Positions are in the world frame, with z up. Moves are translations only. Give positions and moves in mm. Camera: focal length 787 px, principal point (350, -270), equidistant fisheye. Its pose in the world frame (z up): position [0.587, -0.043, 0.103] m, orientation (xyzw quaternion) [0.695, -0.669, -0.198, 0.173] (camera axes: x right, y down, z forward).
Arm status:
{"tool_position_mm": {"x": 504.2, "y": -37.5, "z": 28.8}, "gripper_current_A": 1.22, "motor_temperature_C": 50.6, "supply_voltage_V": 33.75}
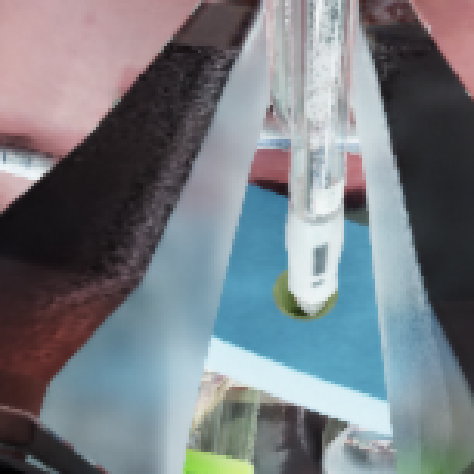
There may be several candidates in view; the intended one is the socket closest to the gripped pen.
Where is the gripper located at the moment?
{"x": 504.2, "y": -37.5, "z": 28.8}

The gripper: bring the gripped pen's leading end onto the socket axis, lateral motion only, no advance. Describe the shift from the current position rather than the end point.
{"x": 0.1, "y": 1.8, "z": -7.0}
